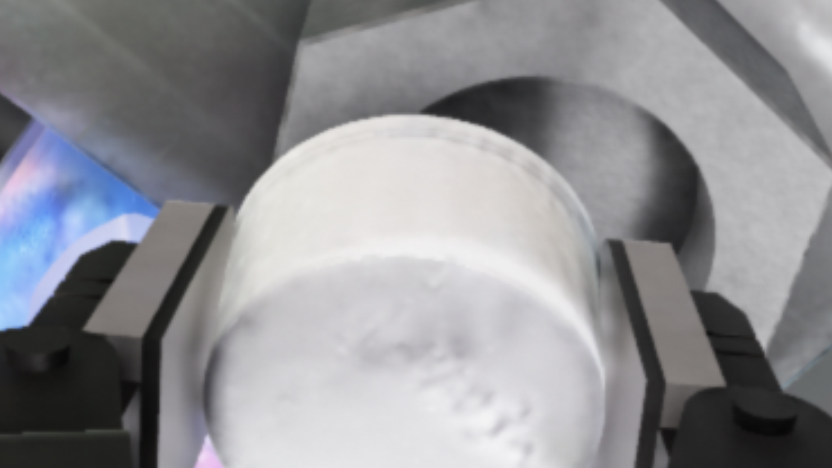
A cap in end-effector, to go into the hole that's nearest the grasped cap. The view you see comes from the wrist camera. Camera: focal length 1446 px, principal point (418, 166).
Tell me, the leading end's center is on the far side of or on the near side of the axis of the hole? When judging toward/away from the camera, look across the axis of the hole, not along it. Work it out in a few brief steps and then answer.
Leading end at (413, 275), hole at (530, 247)
Gap along the axis ≈ 7.7 mm
Pushed straight in, it lands at (416, 241)
Its miss has a component of 5.8 px to the near side
Scale that way ≈ 7.73 px/mm
Offset = 5.8 / 7.73 = 0.8 mm
So: near side

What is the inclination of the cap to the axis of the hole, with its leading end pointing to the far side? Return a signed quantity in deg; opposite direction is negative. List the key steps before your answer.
If it were straight, the cap would be seen about 29° from end-on
It's seen about 36° from end-on
Its back end leans 36 - 29 = 7° to the far side, so its leading end points to the near side
So: -7

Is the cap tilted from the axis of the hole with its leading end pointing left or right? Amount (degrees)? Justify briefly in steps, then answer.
Leading end at (413, 275)
20 mm back along its center line: (405, 396)
If it were straight, that would be at (406, 376)
The difference has a component of 1.9 px left
At about 10.27 px/mm, that's 1.9 / 10.27 = 0.2 mm
Its back end leans asin(0.2 / 20) = 1° that way, so its leading end points right
So: right, 1°
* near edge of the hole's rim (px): (533, 75)
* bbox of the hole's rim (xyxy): [347, 76, 715, 400]
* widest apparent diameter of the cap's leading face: 371 px
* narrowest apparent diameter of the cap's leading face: 300 px
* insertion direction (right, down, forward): [0.03, -0.42, 0.90]
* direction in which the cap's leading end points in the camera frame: [0.04, -0.53, 0.85]
